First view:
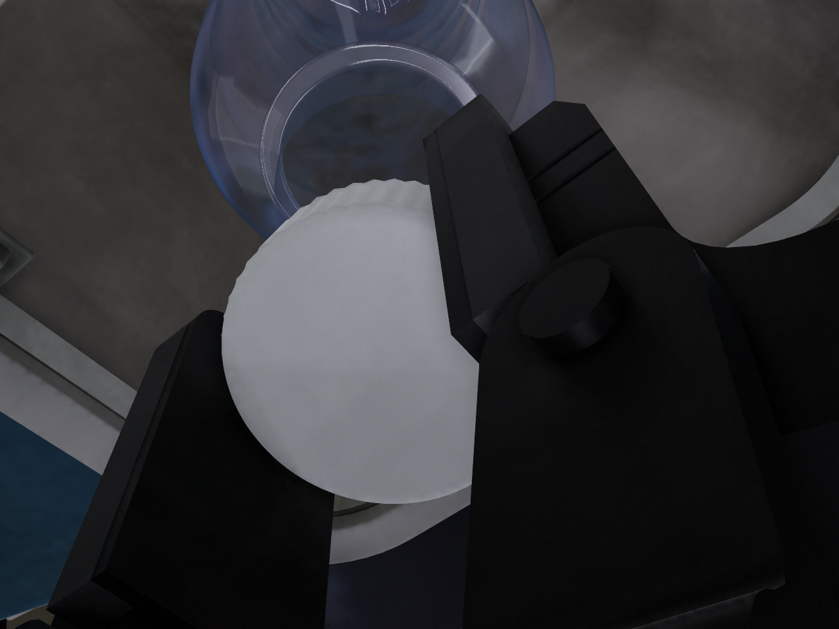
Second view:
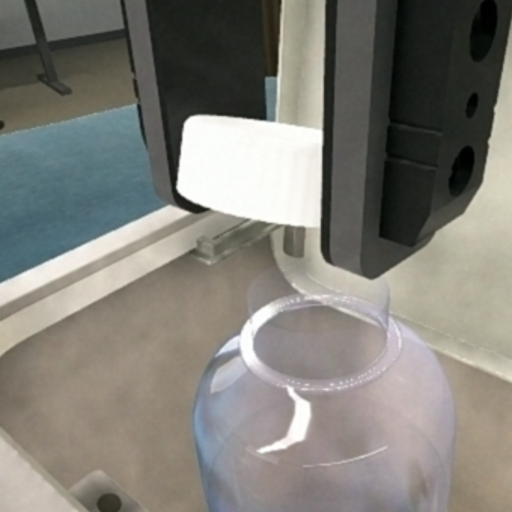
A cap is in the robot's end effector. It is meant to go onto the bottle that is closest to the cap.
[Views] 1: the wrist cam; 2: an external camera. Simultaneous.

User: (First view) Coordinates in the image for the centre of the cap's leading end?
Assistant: (395, 326)
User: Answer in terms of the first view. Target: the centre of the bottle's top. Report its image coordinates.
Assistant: (379, 161)
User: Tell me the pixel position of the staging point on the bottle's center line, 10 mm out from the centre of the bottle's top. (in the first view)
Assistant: (382, 197)
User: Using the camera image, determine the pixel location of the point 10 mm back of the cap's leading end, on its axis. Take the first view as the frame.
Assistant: (380, 364)
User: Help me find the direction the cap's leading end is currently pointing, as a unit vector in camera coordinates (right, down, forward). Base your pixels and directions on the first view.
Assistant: [0.12, -0.35, 0.93]
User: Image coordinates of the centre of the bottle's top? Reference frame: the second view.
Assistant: (319, 334)
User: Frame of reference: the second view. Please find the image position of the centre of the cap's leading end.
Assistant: (277, 202)
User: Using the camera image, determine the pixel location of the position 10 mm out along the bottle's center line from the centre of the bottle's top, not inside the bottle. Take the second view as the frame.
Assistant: (317, 290)
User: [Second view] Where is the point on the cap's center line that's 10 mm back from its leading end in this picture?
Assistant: (286, 137)
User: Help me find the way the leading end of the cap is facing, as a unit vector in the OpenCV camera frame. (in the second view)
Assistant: [-0.15, 0.92, 0.36]
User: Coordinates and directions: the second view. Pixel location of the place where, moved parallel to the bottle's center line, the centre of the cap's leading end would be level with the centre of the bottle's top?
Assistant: (289, 341)
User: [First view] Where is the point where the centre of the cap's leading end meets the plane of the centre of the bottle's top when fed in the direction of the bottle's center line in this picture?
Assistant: (384, 202)
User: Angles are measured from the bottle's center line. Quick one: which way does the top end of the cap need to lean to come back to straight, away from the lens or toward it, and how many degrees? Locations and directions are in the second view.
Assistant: Toward the lens, 14°
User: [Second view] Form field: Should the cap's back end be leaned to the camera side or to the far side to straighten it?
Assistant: The back end should be leaned 14° to the camera side.
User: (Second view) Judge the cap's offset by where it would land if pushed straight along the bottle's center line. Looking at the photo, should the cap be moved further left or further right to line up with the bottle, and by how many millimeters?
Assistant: Further right, 6 mm
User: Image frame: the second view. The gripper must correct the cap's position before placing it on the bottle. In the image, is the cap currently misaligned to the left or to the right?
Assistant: To the left
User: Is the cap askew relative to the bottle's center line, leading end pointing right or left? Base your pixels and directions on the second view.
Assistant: Left
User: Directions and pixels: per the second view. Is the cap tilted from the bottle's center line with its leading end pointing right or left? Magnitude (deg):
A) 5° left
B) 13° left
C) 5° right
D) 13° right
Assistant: B
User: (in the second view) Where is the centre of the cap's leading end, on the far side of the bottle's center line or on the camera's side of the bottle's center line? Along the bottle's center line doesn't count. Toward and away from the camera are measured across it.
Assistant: Camera's side
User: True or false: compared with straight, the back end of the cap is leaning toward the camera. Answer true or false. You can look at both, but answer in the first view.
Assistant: true
